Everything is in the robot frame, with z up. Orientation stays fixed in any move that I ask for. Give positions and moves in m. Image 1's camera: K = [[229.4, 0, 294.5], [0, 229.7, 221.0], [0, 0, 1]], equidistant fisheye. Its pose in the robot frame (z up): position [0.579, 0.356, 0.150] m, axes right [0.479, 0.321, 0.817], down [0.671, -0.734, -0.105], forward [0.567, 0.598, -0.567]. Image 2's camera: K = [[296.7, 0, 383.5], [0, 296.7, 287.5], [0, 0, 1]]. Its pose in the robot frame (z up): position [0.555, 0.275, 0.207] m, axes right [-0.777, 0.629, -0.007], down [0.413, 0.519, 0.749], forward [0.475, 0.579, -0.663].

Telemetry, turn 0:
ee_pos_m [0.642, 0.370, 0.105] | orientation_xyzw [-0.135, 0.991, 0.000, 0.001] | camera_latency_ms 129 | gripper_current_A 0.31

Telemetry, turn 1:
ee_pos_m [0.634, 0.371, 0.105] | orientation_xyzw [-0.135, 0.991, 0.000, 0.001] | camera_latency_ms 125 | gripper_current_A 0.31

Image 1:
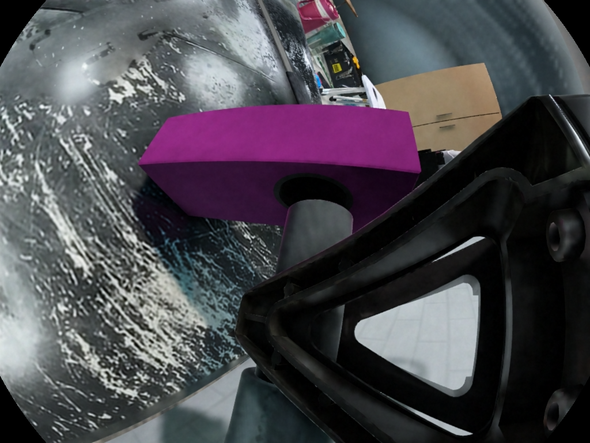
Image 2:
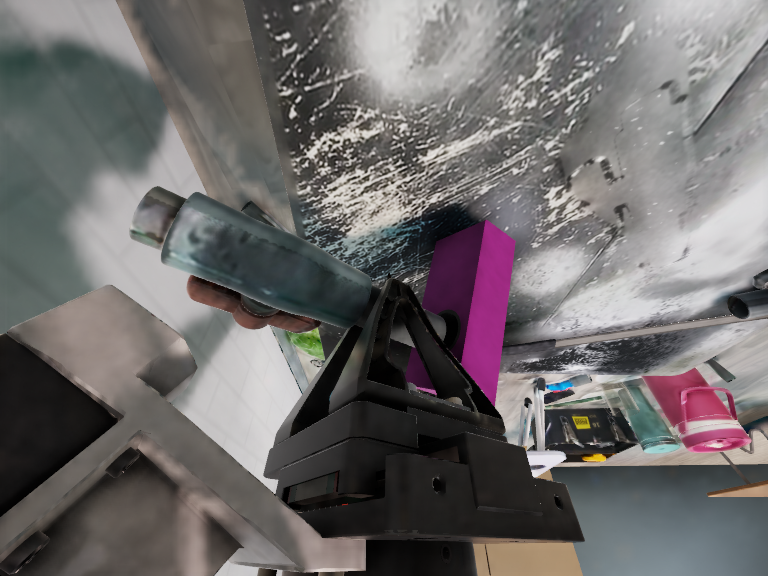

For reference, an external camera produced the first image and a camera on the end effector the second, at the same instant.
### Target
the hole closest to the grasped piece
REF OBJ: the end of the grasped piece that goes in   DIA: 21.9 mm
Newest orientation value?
[-0.135, 0.991, 0.000, 0.001]
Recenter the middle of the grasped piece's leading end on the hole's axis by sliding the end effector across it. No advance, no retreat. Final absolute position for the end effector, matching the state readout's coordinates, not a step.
[0.634, 0.371, 0.101]
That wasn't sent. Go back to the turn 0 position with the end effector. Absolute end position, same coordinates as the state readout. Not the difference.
[0.642, 0.370, 0.105]
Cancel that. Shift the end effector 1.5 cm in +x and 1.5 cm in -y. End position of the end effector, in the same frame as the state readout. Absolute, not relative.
[0.649, 0.356, 0.105]
